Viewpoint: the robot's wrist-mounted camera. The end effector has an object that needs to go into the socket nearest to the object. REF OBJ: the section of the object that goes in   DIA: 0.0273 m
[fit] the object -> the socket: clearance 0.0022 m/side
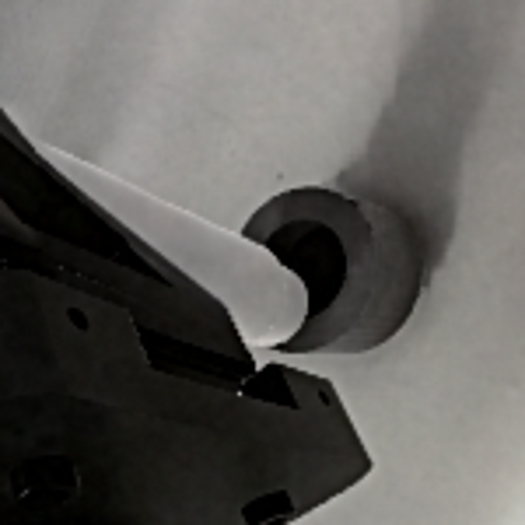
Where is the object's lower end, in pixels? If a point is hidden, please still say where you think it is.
x=274, y=306
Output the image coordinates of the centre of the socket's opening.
x=299, y=269
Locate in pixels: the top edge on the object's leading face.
x=283, y=268
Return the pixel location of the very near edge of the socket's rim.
x=345, y=274
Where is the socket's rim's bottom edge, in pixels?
x=289, y=319
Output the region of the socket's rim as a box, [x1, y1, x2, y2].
[255, 218, 346, 320]
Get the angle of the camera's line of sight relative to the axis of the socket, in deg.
28.3
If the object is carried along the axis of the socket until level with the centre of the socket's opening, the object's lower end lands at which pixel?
x=280, y=307
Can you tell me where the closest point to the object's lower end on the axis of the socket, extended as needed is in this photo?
x=293, y=268
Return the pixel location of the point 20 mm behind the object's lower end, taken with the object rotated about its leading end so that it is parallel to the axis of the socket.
x=240, y=302
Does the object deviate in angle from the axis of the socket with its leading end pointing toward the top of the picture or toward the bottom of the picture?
down
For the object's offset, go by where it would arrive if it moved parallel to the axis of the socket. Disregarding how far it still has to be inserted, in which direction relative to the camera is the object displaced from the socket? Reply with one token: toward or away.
away
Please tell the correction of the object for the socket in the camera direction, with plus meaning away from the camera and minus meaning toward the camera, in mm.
-4.0 mm
